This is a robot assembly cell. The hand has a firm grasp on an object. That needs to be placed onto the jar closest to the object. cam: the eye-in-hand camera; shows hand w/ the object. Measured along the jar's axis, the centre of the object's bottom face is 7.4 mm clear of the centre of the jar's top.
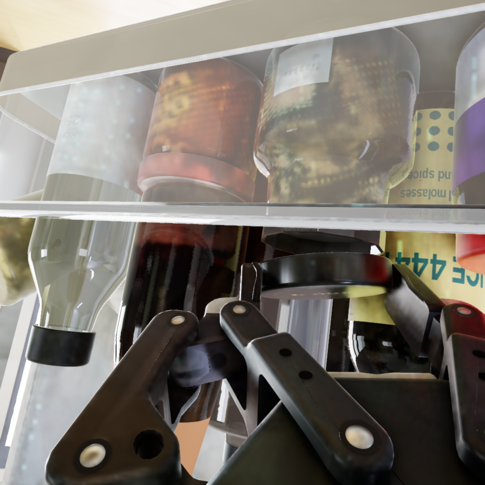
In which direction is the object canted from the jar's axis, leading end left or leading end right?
left
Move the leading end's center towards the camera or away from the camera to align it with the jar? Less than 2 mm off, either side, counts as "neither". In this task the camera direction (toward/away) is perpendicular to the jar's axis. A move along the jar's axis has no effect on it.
towards
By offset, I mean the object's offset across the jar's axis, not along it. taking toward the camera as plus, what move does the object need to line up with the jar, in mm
+4.3 mm
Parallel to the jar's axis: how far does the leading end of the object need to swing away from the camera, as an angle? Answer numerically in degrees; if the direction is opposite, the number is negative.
-1.1
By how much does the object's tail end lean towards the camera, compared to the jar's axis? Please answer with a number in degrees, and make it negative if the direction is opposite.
1.1
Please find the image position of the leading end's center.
(320, 266)
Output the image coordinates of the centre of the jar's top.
(320, 247)
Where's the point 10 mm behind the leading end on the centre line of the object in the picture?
(321, 289)
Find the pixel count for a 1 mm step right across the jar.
2.4
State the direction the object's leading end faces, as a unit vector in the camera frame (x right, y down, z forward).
[-0.01, -0.97, 0.24]
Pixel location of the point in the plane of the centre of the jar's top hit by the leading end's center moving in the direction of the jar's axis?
(322, 249)
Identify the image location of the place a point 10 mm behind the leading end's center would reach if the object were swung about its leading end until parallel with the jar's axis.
(317, 288)
